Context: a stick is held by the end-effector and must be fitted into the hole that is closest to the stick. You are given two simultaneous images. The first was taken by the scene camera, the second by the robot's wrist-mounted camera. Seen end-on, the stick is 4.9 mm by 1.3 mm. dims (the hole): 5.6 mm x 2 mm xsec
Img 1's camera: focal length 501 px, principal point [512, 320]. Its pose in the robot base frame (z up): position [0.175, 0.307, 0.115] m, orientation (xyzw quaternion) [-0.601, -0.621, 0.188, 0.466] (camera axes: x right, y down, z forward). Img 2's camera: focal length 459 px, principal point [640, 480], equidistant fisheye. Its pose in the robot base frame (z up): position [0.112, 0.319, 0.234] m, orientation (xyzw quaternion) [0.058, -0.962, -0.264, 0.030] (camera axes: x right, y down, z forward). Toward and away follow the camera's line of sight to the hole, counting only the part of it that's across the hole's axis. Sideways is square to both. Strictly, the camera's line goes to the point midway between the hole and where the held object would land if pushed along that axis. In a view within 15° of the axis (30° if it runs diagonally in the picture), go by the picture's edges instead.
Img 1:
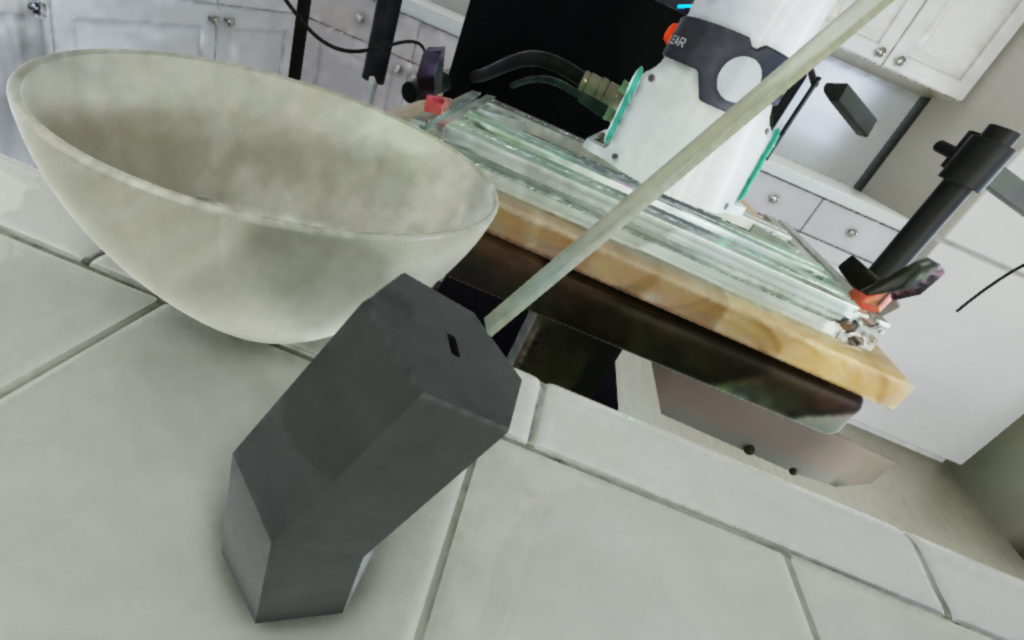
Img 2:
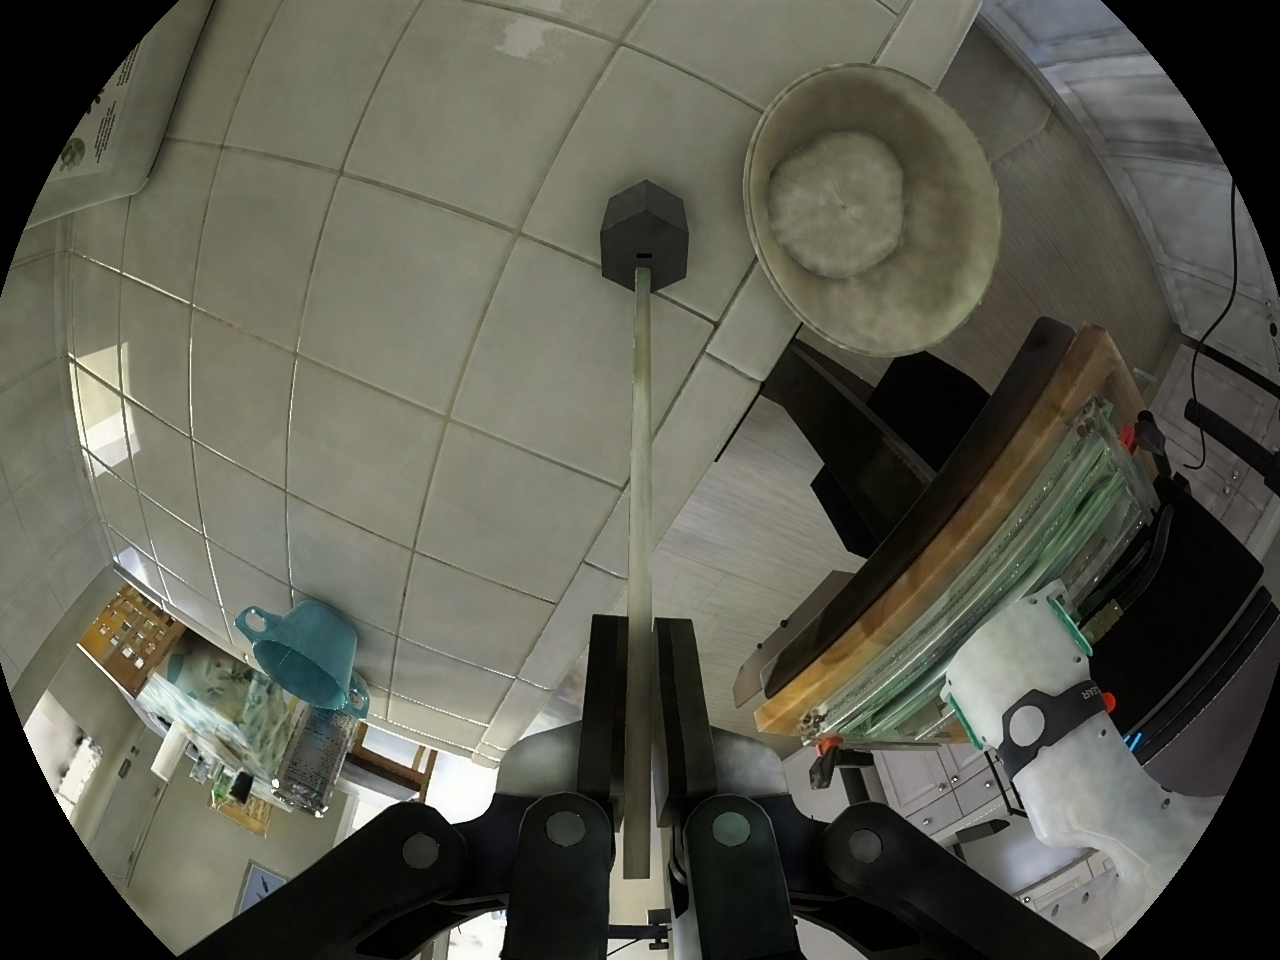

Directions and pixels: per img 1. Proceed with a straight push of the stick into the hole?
No. Swing the stick's rear end 4 degrees toward the top of the picture and 4 degrees toward the viewer, pivoting on its leading end. Turn it 8 degrees anticlockwise, as seen from its rear end. Move the stick 2 mm toward the top of the picture and 1 mm toward the viewer. Then guide it straight in.
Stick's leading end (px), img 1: [487, 327]
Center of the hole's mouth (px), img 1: [453, 345]
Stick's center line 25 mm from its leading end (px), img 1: [600, 231]
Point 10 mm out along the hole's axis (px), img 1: [491, 307]
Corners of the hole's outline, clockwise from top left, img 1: [446, 332], [455, 336], [460, 357], [451, 353]
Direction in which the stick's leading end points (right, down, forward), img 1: [-0.74, 0.62, 0.26]
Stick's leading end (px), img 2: [643, 269]
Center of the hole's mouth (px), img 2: [644, 255]
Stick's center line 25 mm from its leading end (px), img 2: [642, 311]
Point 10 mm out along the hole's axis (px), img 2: [643, 267]
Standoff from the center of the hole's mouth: 7 mm
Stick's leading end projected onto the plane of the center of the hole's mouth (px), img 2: [643, 261]
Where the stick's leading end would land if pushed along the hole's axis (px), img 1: [463, 351]
